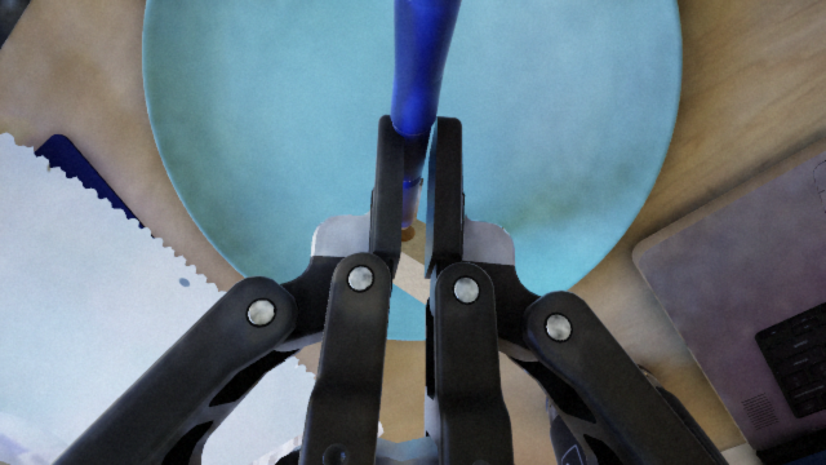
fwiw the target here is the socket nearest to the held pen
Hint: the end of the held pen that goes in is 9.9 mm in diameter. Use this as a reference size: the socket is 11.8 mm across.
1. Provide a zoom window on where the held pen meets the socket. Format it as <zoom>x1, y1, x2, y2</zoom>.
<zoom>320, 130, 450, 260</zoom>
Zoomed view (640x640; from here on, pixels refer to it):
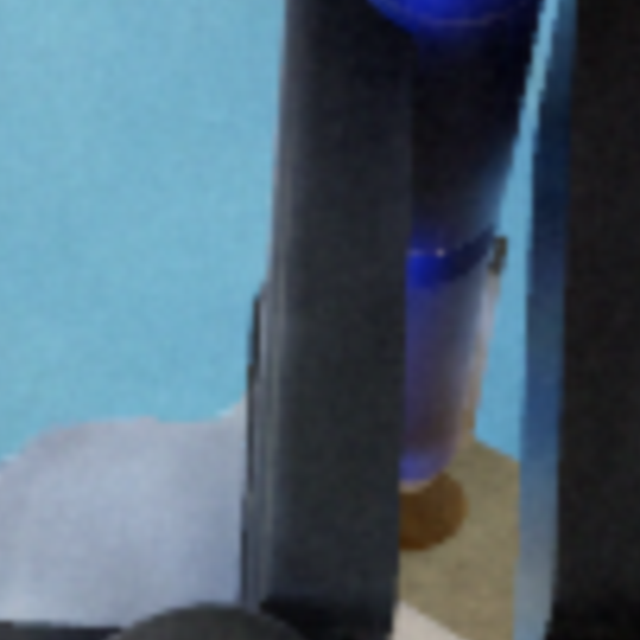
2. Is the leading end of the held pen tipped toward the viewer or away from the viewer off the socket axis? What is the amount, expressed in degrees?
26 degrees away
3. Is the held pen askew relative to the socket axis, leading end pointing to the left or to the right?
left
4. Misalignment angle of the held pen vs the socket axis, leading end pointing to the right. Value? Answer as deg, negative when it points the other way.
-2
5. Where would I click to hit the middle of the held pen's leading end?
(404, 460)
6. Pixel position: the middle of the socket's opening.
(406, 505)
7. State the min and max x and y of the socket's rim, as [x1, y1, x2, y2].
[346, 461, 467, 552]
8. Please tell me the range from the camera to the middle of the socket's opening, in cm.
17.8 cm
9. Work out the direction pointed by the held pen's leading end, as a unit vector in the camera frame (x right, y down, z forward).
[-0.06, 0.28, 0.96]
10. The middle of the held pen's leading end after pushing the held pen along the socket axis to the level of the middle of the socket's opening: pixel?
(404, 505)
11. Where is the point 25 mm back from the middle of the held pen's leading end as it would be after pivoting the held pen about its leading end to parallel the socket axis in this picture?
(405, 252)
